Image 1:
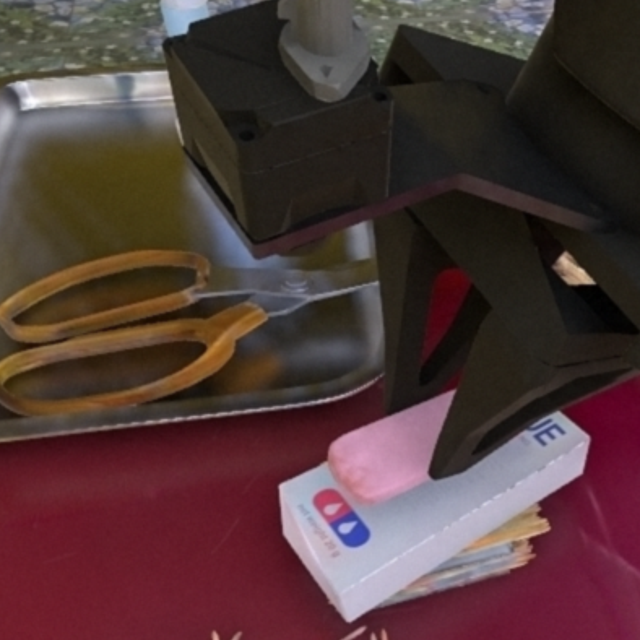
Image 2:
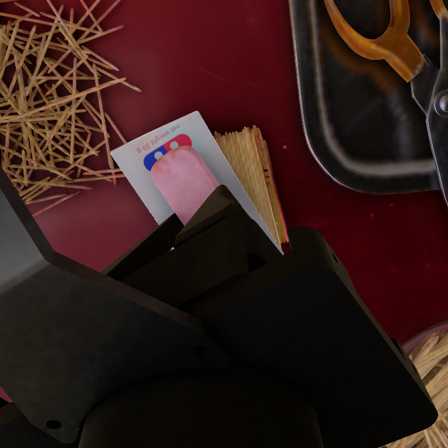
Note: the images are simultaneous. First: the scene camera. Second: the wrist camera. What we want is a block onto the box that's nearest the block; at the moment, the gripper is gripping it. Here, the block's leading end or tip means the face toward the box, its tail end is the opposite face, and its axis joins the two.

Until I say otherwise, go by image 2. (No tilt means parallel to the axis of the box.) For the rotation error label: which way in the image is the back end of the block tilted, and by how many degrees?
Left, 7°
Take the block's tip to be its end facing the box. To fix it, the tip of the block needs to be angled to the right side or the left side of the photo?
It needs to be angled to the left side.
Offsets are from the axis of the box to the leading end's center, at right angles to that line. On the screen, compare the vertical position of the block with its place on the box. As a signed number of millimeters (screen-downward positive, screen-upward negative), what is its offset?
-2.2 mm
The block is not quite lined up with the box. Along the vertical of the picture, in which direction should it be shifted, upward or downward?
Downward
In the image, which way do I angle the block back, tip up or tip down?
Tip down
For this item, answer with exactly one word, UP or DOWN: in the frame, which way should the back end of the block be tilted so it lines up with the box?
UP
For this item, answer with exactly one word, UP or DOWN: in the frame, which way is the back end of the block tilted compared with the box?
DOWN
